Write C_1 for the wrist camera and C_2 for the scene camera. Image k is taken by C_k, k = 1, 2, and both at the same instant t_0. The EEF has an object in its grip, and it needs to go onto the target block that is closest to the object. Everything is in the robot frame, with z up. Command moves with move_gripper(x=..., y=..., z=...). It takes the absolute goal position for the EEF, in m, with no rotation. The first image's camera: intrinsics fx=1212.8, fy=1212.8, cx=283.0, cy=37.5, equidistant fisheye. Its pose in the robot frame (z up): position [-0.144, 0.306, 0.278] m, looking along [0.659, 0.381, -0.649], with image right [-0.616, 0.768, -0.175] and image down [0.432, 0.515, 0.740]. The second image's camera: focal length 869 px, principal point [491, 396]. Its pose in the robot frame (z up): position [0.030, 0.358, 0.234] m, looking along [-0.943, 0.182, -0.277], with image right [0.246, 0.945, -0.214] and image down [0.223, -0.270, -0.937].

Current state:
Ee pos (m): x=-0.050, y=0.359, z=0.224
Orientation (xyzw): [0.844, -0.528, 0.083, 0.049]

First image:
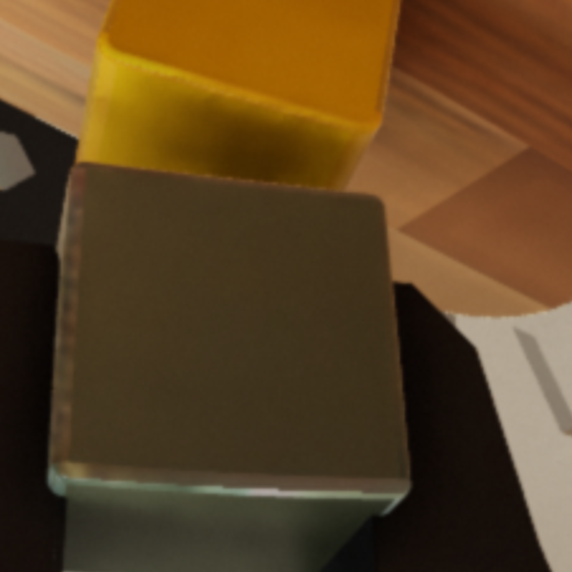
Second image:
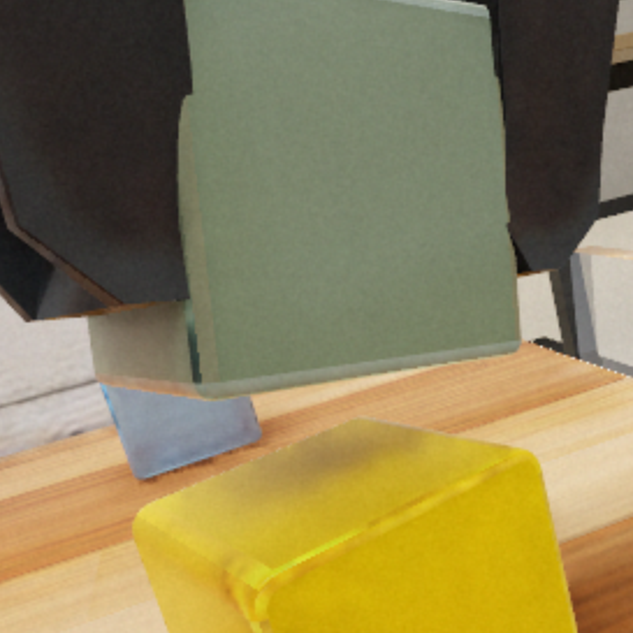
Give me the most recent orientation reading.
[0.844, -0.528, 0.083, 0.049]
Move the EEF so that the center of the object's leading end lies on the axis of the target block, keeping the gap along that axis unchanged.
move_gripper(x=-0.049, y=0.358, z=0.224)
